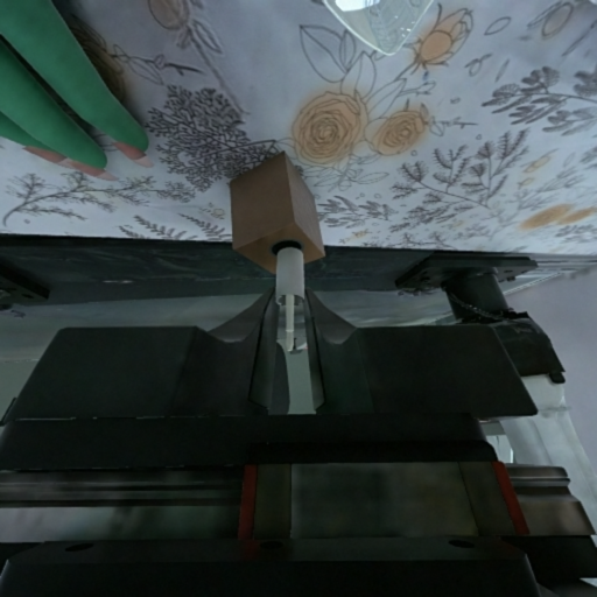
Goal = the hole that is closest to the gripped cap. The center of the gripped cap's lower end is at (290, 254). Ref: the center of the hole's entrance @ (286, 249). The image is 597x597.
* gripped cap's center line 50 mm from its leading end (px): (289, 335)
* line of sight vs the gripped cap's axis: 53°
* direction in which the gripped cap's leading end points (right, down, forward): [-0.01, -0.90, 0.44]
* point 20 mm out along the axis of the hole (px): (290, 279)
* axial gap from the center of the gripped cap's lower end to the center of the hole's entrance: 3.1 mm
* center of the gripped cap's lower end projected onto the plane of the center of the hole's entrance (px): (289, 250)
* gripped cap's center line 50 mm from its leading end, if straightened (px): (301, 337)
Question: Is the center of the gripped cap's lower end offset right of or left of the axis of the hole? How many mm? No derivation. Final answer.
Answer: right, 1.6 mm
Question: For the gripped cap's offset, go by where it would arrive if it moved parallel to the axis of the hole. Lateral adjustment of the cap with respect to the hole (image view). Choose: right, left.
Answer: Left
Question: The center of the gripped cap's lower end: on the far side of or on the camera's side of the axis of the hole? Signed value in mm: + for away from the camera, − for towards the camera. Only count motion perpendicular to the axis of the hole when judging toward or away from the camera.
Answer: 1.9
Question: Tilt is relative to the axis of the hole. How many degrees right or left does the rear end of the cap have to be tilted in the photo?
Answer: 7° right.
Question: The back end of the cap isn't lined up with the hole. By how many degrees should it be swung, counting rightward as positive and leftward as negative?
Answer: +7°
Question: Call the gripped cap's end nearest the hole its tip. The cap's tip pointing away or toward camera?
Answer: away
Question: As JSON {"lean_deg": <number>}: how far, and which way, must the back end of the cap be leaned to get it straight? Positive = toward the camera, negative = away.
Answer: {"lean_deg": -7}
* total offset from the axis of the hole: 2.5 mm
